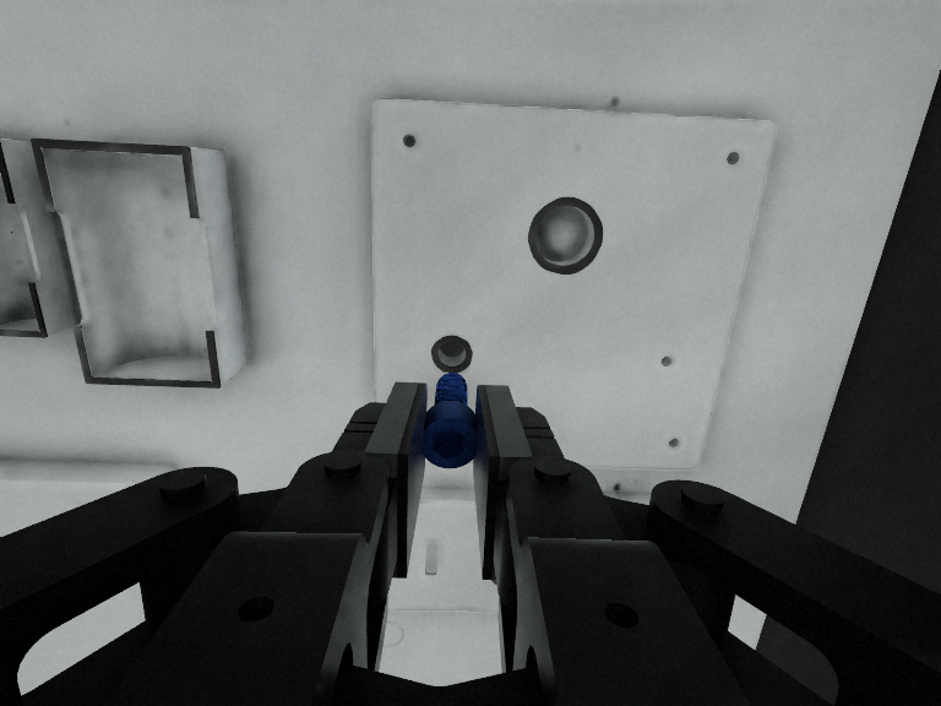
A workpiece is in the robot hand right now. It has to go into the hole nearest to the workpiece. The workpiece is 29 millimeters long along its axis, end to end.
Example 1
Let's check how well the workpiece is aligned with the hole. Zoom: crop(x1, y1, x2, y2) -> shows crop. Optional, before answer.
crop(370, 320, 520, 470)
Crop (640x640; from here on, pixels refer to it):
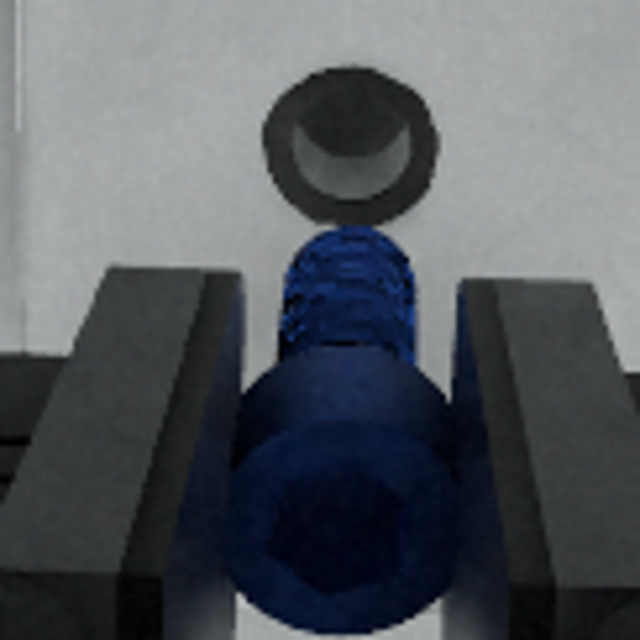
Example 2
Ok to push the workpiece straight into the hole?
Yes. It's lined up and straight, so guide it straight in.
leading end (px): [351, 285]
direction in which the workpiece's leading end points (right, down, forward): [-0.02, -0.36, 0.93]
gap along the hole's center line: 2.59 cm
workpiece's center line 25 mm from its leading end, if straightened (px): [346, 480]
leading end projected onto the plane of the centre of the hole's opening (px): [354, 145]
